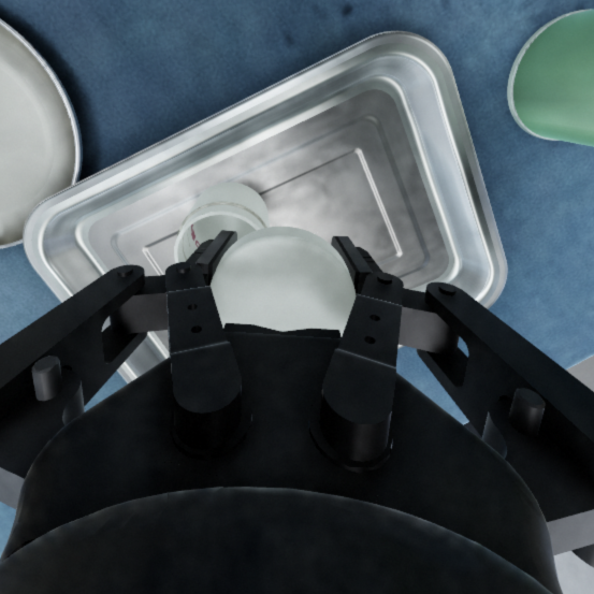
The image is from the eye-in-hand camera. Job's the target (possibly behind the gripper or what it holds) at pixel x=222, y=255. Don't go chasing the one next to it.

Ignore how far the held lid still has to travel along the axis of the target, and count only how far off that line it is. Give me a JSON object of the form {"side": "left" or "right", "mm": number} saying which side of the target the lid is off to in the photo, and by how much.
{"side": "right", "mm": 26.4}
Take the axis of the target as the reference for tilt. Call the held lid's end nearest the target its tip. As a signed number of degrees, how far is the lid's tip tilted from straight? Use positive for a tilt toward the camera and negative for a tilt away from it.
-3.5°
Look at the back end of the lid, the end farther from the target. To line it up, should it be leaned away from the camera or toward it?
Away
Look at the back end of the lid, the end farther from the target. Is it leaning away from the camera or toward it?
Toward it
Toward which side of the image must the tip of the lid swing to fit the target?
Left
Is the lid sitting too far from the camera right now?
No
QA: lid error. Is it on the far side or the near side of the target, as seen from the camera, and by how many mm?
Near side, 3.5 mm
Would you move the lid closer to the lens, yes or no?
No
